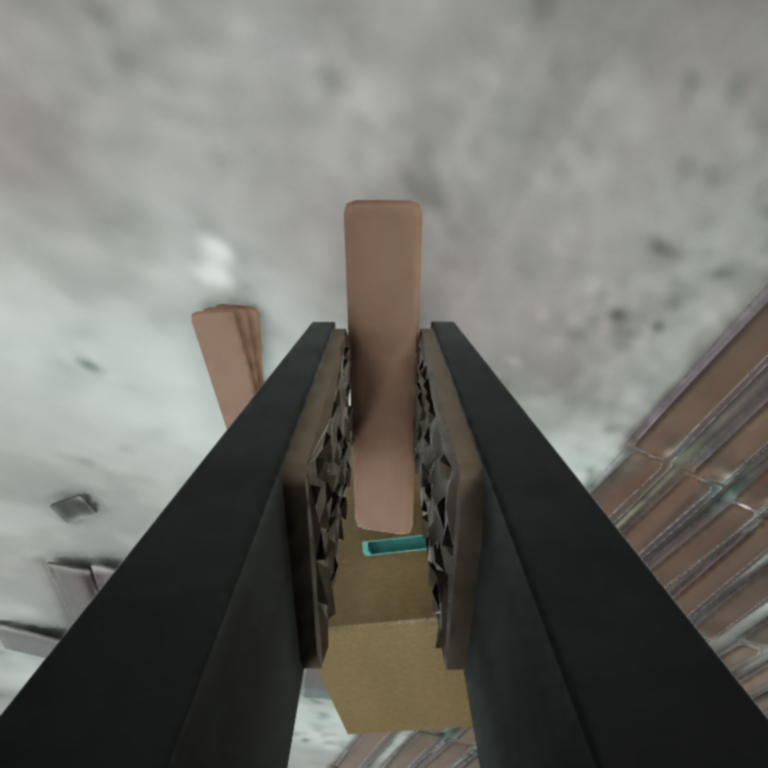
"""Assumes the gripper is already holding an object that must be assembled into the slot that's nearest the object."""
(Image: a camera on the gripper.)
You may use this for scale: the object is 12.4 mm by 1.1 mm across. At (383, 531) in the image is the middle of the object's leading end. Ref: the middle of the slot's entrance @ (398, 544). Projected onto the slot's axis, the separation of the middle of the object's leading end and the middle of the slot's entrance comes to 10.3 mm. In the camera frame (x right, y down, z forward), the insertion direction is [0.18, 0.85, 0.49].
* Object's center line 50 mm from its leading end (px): (382, 300)
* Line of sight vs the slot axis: 41 deg
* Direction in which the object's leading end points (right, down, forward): [0.00, 0.91, 0.42]
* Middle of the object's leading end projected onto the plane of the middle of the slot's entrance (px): (391, 563)
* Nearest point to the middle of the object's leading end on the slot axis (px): (390, 513)

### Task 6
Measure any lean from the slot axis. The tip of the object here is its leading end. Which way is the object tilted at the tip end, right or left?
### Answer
Left

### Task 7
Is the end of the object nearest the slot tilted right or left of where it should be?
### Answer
left

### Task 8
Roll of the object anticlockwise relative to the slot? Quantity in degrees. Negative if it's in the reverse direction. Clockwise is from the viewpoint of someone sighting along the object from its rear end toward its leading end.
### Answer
-9

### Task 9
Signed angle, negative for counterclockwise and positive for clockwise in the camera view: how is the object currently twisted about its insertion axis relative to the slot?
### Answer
9°

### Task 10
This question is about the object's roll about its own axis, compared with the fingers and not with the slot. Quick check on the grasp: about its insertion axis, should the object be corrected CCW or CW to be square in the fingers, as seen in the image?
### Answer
CCW

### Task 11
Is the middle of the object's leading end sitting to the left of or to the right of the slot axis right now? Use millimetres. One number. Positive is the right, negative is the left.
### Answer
-2.5

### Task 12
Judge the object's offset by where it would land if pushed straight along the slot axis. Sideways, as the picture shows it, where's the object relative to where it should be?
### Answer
Too far left

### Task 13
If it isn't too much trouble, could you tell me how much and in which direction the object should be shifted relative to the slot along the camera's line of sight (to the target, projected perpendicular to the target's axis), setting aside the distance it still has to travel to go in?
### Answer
4.5 mm away from the camera

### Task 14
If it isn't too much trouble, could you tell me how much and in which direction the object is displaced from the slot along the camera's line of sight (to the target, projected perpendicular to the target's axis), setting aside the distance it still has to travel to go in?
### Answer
4.5 mm toward the camera

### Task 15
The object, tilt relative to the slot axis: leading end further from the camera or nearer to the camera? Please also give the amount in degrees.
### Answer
Nearer, 3 deg

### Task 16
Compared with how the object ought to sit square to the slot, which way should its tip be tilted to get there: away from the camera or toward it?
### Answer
Away from the camera
